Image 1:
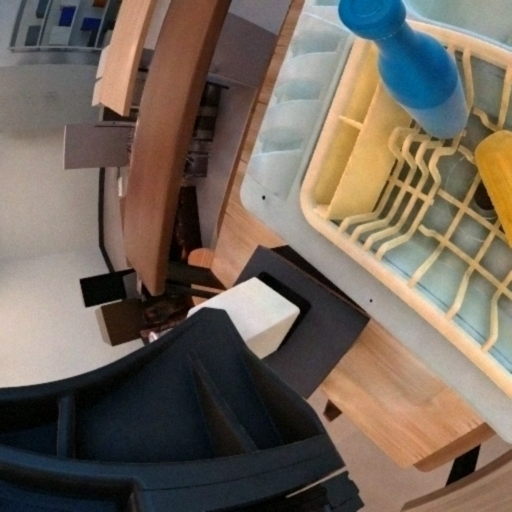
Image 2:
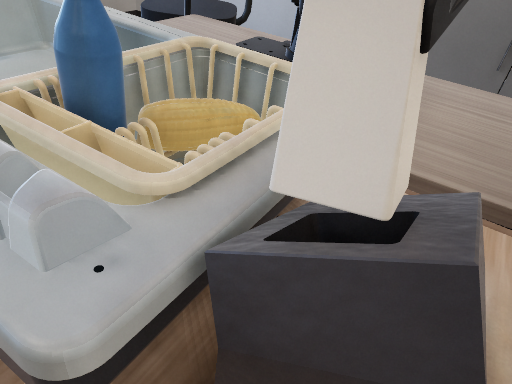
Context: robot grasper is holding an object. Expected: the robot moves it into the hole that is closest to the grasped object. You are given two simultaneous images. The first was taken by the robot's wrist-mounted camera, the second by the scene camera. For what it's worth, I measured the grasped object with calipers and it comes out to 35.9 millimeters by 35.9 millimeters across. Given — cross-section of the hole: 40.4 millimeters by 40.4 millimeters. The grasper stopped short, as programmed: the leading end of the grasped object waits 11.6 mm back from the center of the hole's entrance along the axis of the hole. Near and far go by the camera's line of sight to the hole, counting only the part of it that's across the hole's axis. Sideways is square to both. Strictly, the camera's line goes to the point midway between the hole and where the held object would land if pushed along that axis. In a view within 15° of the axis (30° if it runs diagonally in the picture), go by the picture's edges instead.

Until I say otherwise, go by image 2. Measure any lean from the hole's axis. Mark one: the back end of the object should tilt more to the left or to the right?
left
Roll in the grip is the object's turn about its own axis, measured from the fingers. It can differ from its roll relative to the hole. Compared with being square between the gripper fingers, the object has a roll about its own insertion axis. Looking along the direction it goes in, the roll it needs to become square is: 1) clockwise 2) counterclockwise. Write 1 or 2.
1
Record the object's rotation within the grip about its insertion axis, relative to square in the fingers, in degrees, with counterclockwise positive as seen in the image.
+3°
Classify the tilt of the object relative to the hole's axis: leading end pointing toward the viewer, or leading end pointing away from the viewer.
Away
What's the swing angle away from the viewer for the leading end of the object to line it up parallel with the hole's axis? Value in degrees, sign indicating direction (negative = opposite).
-14
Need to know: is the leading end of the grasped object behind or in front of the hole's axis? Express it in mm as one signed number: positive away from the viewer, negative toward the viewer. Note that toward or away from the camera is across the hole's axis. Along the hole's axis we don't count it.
-0.3
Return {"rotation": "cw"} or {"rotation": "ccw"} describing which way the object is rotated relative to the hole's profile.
{"rotation": "ccw"}
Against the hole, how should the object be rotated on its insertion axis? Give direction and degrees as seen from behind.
Clockwise 2°
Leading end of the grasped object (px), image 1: (265, 314)
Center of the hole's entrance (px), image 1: (270, 311)
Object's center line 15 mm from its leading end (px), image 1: (251, 322)
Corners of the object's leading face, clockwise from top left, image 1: (254, 275), (301, 309), (275, 351), (234, 318)
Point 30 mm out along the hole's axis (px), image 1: (257, 319)
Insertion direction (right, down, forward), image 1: [0.29, 0.06, 0.95]
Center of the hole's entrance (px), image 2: (344, 225)
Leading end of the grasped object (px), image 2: (341, 189)
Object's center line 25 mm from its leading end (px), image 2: (355, 111)
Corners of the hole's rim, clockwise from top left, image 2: (259, 240), (311, 213), (420, 211), (398, 244)
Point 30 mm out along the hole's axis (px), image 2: (335, 132)
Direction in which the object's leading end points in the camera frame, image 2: [-0.07, 0.92, 0.39]
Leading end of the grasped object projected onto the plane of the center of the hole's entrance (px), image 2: (345, 225)
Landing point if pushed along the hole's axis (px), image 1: (270, 311)
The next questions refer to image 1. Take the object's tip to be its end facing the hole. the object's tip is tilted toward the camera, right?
yes
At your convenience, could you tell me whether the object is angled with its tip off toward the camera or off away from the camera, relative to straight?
Toward
